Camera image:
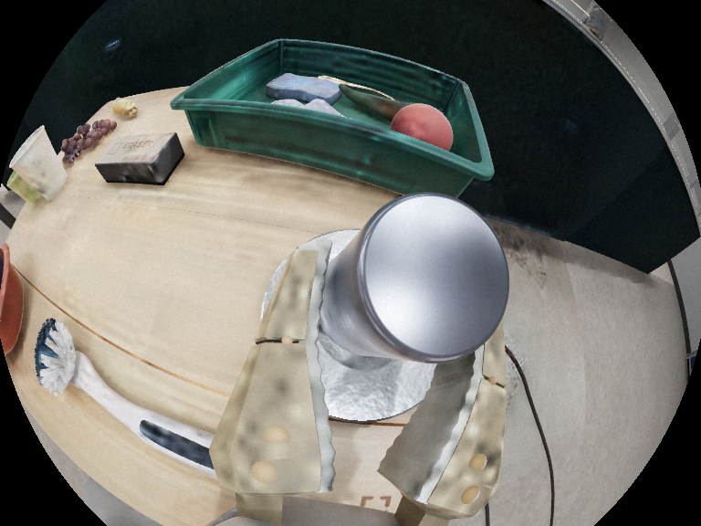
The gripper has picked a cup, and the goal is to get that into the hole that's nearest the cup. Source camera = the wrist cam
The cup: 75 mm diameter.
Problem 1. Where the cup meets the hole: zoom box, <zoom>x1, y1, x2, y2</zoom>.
<zoom>210, 100, 530, 420</zoom>
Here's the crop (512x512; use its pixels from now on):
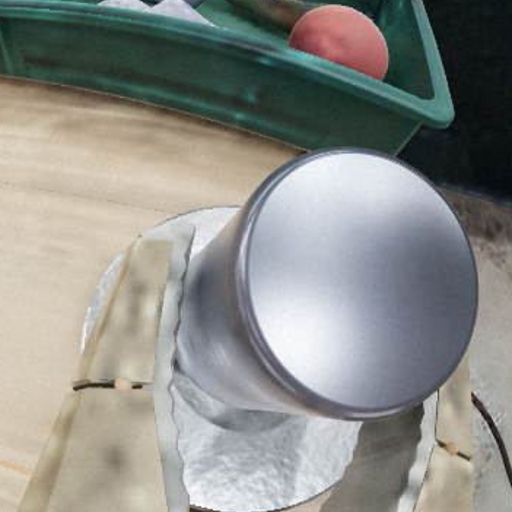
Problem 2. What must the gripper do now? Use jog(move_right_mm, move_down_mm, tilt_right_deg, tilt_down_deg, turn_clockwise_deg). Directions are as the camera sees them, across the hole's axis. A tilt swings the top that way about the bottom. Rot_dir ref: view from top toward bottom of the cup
jog(-0.3, 8.0, 2, -13, 0)
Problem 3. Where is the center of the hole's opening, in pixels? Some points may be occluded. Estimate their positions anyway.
x=250, y=347
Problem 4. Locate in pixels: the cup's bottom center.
x=258, y=319
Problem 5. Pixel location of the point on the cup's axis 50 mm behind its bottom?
x=291, y=307
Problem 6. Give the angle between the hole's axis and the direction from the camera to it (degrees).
18°
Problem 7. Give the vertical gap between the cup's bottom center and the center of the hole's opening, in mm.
15.7 mm
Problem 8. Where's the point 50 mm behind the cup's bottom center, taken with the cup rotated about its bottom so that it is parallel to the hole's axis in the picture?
x=295, y=270
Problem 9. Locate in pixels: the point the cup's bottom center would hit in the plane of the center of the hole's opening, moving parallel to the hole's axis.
x=250, y=330
